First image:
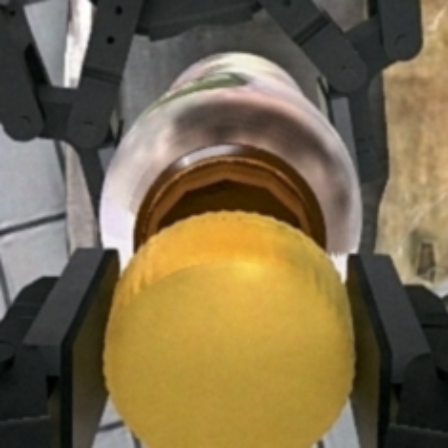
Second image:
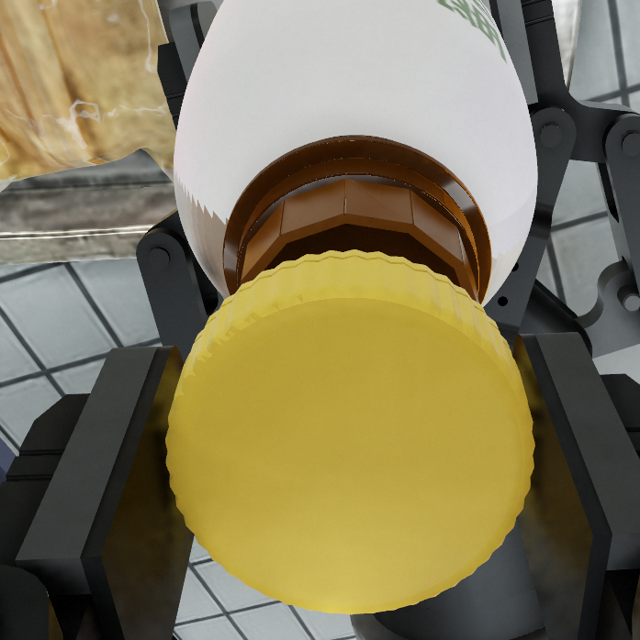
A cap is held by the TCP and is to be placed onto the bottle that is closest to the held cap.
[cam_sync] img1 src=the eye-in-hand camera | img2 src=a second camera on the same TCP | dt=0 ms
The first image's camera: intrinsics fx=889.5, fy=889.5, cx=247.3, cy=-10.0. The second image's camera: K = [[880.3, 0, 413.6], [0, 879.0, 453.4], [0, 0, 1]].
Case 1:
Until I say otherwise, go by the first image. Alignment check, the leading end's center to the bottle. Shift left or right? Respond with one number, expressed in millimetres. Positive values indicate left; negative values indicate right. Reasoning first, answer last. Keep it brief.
Leading end at (230, 318), bottle at (229, 261)
Gap along the axis ≈ 23.4 mm
Pushed straight on, it lands at (231, 278)
Its miss has a component of 3.2 px right
Scale that way ≈ 5.2 px/mm
Offset = 3.2 / 5.2 = 0.6 mm
Answer: 0.6
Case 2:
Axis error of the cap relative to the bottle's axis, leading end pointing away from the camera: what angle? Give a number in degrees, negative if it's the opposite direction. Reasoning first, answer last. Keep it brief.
Leading end at (230, 318)
10 mm back along its center line: (229, 357)
If it were straight, that would be at (230, 340)
The difference has a component of 17.7 px away from the camera
At about 6.55 px/mm, that's 17.7 / 6.55 = 2.7 mm
Its tail end leans asin(2.7 / 10) = 16° that way, so its leading end points toward the camera
Answer: -16
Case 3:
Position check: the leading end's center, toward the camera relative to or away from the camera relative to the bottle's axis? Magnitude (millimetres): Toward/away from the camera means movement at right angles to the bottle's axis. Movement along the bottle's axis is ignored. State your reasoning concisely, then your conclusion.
The first image: leading end at (230, 318), bottle at (229, 261)
The second image: leading end at (353, 417), bottle at (358, 326)
Let g be the gap along the axis, d the offset away from the first image's camera, and s the offset to the right in the first image
s ≈ 0.6 mm
In the first image it looks 9.1 mm out along the axis: 0.26 g + 0.97 d - 0.01 s = 9.1
In the second image it looks 10.6 mm out along the axis: 0.57 g - 0.82 d + 0.02 s = 10.6
Solving: g = 23.2 mm, d = 3.2 mm
Answer: Away, 3.2 mm
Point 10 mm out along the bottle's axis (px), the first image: (228, 275)
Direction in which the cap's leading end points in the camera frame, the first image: [0.00, -0.24, 0.97]
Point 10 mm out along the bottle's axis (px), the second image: (359, 369)
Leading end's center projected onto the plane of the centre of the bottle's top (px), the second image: (353, 306)
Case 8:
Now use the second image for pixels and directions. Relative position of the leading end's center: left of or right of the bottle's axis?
Left
